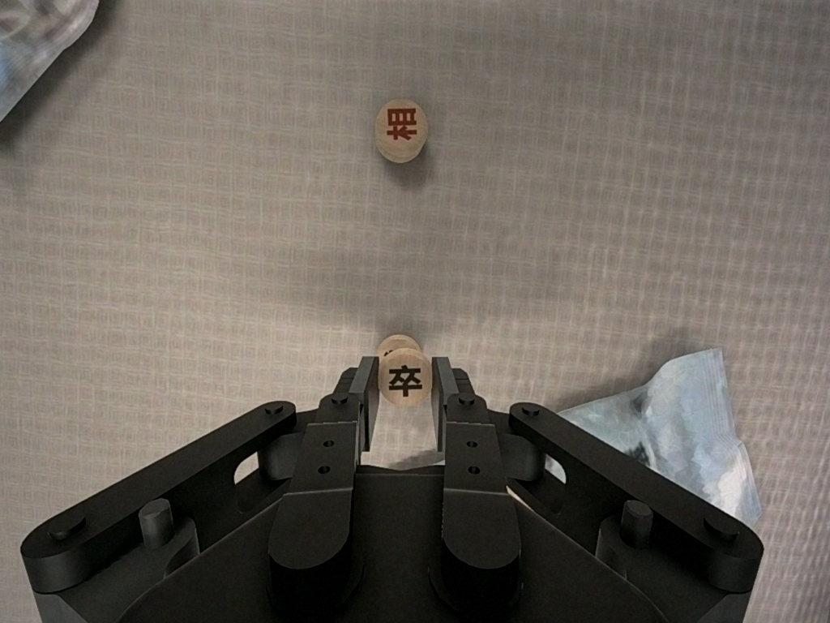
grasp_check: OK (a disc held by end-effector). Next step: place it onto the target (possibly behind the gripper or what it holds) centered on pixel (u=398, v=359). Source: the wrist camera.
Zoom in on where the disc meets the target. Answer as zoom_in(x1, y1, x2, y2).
zoom_in(350, 310, 450, 410)
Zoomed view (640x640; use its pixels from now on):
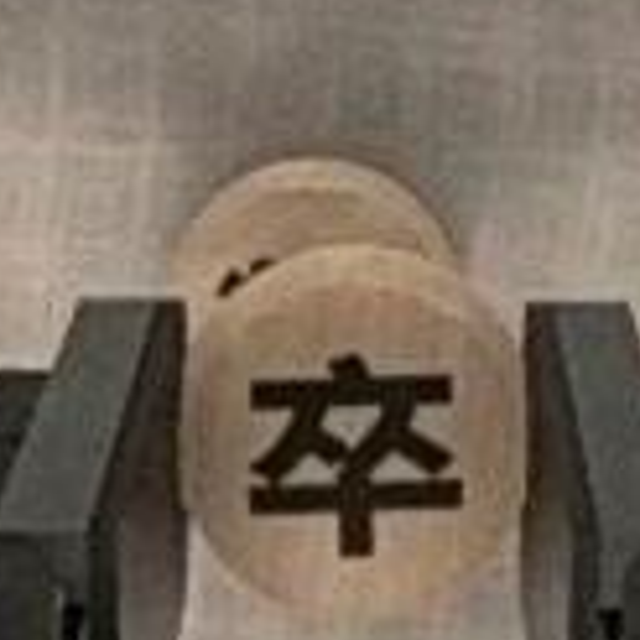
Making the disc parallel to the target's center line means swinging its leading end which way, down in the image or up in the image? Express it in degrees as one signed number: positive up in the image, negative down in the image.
-1
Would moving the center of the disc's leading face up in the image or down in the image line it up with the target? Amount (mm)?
down, 2 mm
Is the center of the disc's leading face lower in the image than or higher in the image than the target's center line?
higher
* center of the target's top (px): (313, 321)
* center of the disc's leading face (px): (356, 404)
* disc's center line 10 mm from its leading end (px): (354, 452)
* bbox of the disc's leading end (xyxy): [187, 240, 524, 564]
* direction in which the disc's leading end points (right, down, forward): [-0.01, -0.15, 0.99]
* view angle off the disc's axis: 18°
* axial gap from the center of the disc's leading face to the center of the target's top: 30 mm
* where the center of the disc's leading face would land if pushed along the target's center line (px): (354, 293)
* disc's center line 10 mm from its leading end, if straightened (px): (357, 450)
